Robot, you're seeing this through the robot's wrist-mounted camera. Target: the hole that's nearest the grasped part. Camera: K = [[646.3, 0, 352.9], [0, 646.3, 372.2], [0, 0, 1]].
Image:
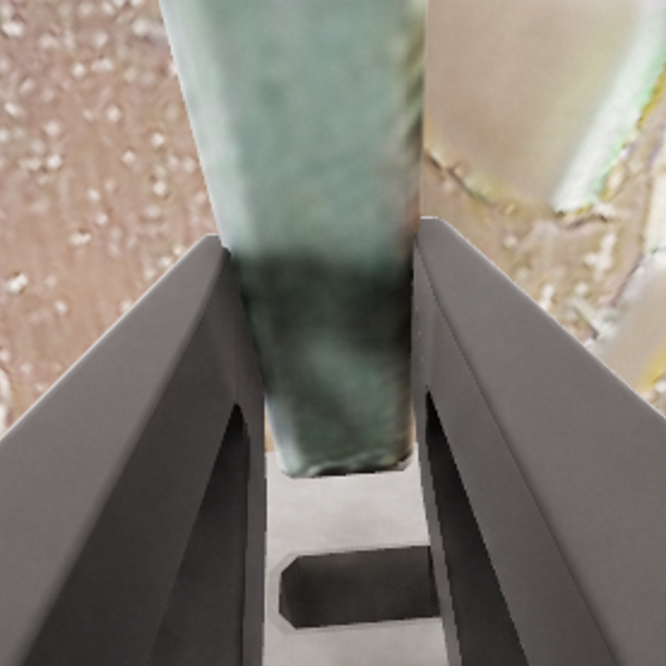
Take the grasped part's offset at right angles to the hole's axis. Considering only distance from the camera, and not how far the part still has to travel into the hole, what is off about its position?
It is too far from the camera

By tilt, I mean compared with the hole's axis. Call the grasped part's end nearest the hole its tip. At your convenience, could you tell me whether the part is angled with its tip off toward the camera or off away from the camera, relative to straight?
Away
